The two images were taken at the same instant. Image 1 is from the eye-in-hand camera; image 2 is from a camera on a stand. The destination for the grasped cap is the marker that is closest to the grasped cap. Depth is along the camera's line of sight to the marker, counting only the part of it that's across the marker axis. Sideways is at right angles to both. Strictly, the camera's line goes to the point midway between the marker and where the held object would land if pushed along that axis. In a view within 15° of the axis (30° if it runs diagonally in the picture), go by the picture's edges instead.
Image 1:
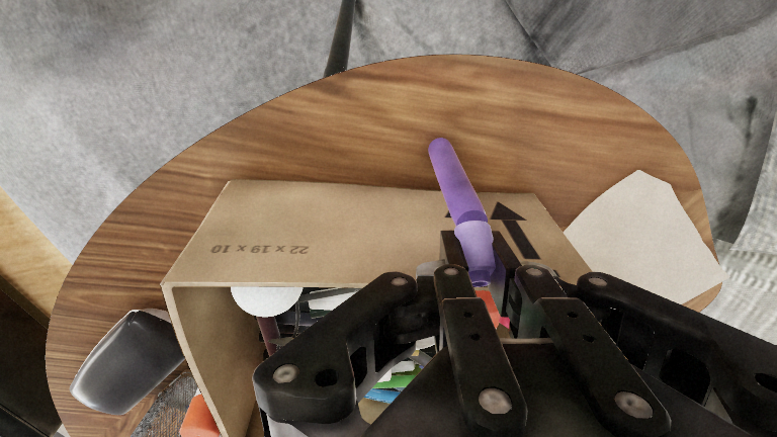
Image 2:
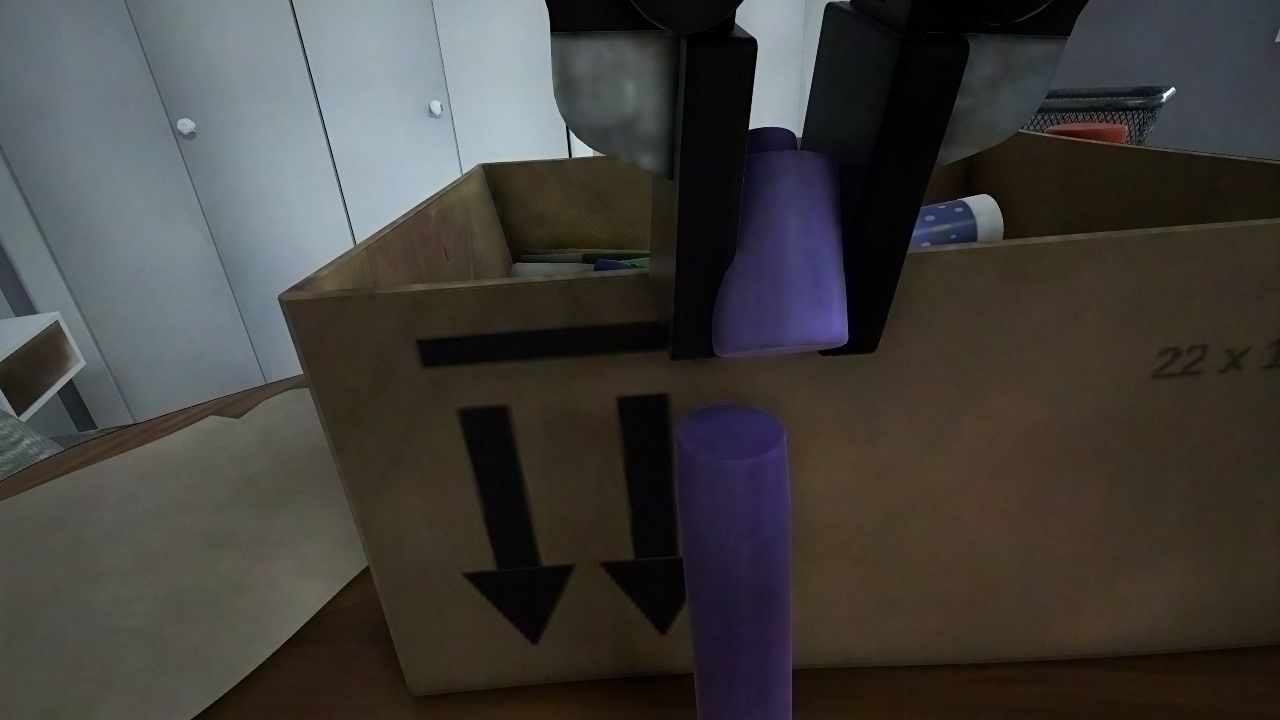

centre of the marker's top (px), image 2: (729, 429)
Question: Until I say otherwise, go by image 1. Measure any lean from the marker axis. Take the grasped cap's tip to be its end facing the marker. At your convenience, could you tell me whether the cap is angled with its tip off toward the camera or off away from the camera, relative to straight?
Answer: Toward
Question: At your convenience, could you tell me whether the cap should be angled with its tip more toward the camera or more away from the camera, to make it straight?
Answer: Away
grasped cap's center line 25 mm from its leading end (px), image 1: (478, 282)
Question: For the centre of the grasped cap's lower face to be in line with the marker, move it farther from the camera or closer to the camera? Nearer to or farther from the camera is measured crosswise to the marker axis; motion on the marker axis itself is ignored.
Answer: farther
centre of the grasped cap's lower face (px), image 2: (779, 351)
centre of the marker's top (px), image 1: (472, 223)
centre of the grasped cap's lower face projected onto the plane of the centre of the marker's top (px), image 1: (464, 209)
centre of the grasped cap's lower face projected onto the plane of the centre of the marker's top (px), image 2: (778, 458)
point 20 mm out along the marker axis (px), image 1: (482, 248)
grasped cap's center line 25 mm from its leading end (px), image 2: (762, 149)
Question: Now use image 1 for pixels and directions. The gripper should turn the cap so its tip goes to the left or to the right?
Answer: So the tip goes to the left.
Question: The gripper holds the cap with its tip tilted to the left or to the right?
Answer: The tip is tilted to the right.
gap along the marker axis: 15 mm
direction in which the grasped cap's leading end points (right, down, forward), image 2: [0.07, 1.00, -0.07]
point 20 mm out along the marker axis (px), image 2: (726, 296)
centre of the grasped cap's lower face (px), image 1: (472, 227)
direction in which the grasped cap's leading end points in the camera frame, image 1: [0.00, -0.89, 0.46]
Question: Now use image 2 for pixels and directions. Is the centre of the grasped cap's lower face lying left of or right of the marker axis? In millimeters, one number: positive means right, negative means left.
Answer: 7
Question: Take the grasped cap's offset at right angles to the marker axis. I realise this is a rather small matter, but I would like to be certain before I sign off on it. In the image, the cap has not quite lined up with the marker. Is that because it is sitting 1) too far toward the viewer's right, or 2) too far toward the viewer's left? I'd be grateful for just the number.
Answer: 1
